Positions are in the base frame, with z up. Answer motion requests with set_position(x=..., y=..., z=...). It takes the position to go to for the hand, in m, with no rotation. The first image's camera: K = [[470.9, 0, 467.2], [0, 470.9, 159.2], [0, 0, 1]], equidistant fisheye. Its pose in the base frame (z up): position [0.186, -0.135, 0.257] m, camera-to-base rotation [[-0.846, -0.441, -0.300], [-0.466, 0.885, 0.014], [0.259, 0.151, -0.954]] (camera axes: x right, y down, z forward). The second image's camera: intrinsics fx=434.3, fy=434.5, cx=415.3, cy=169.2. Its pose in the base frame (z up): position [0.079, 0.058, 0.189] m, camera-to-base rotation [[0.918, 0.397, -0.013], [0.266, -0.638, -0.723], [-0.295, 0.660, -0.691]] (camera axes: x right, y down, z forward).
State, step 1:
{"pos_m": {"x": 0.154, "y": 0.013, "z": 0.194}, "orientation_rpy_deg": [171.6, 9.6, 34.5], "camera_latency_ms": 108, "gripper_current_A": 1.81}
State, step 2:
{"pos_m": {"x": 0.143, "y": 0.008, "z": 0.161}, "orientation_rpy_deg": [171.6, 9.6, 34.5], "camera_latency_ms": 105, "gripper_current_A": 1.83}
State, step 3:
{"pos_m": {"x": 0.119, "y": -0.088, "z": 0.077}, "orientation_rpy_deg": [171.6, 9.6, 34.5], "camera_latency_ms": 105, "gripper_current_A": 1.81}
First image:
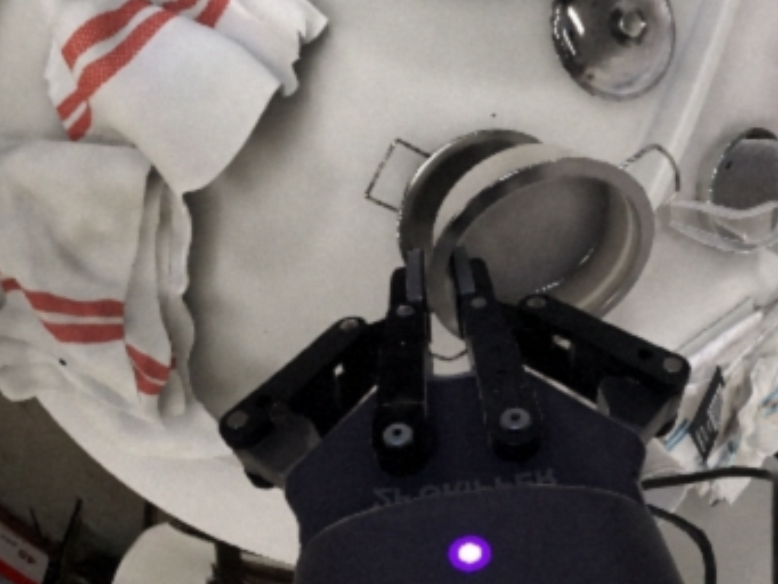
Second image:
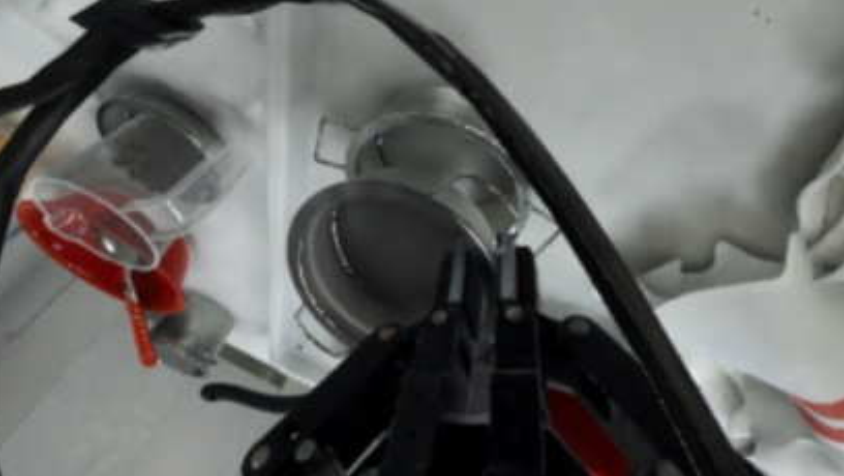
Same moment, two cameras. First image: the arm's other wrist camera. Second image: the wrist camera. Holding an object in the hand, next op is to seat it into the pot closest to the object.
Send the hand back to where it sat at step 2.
set_position(x=0.143, y=0.008, z=0.161)
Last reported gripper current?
1.81 A
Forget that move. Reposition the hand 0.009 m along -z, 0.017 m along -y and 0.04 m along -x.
set_position(x=0.079, y=-0.105, z=0.068)
